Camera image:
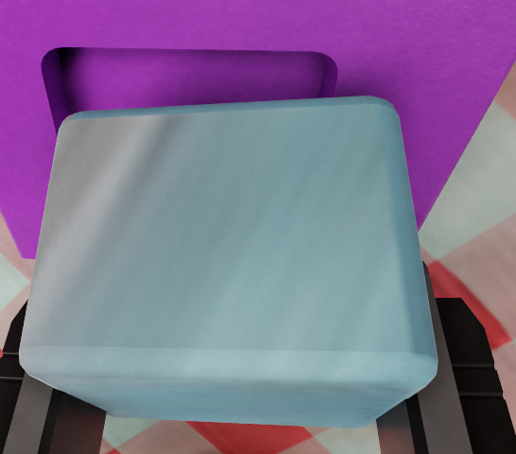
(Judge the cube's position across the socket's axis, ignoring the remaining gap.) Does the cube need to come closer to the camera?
No.
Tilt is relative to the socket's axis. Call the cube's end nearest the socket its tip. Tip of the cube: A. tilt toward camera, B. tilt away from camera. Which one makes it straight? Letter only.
B
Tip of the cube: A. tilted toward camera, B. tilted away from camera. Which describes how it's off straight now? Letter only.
A
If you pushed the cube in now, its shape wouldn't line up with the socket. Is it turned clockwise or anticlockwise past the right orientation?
It's turned anticlockwise past it.
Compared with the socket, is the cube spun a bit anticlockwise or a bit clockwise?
anticlockwise
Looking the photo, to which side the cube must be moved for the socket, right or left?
Left
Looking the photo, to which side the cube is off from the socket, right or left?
Right
